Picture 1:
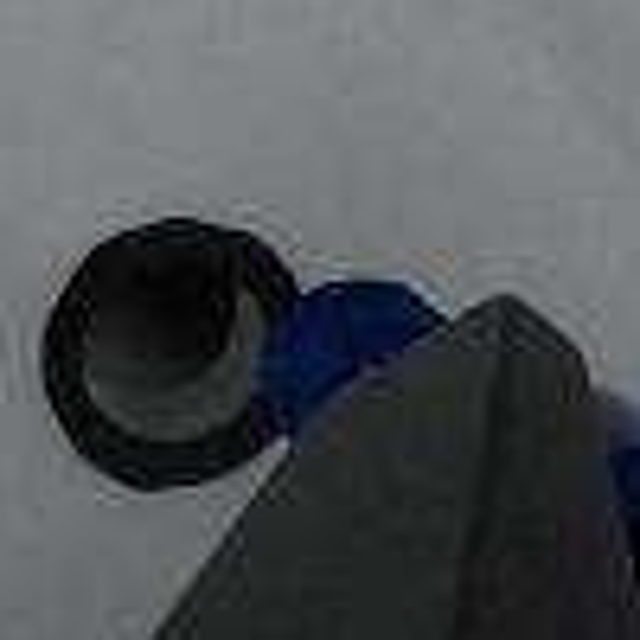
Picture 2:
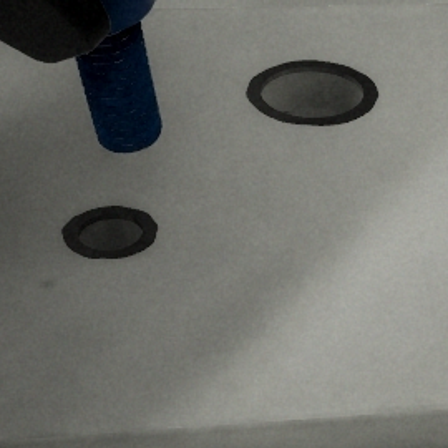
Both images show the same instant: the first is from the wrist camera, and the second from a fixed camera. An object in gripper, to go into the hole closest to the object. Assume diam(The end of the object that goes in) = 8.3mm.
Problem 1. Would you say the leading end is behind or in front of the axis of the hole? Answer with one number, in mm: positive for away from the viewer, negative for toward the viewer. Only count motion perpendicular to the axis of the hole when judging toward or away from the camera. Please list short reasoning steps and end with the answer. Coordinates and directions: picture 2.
Picture 2: leading end at (130, 133), hole at (110, 231)
Picture 1: leading end at (348, 363), hole at (176, 354)
Let g be the gap along the axis, d the offset away from picture 2's camera, and s the offset to the right in picture 2
s ≈ 4.0 mm
In picture 2 it looks 12.2 mm out along the axis: 0.82 g + 0.58 d - 0.01 s = 12.2
In picture 1 it looks 6.0 mm across the axis (right is positive): -0.84 d + 0.54 s = 6.0
Solving: g = 18.2 mm, d = -4.6 mm
Answer: -4.6

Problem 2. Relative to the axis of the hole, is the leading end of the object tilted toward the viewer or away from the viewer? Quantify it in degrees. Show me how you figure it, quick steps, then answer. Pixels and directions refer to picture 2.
Leading end at (130, 133)
10 mm back along its center line: (116, 72)
If it were straight, that would be at (123, 62)
The difference has a component of 7.8 px toward the viewer
At about 3.93 px/mm, that's 7.8 / 3.93 = 2.0 mm
Its tail end leans asin(2.0 / 10) = 12° that way, so its leading end points away from the viewer
Answer: 12° away
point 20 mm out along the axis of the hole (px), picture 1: (245, 465)
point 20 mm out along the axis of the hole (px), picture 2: (95, 105)
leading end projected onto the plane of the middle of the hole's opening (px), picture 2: (142, 248)
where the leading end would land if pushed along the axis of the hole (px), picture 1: (278, 270)

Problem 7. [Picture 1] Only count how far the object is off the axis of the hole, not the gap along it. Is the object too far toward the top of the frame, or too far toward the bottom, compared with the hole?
Too far toward the top

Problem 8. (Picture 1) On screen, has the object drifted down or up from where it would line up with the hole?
Up
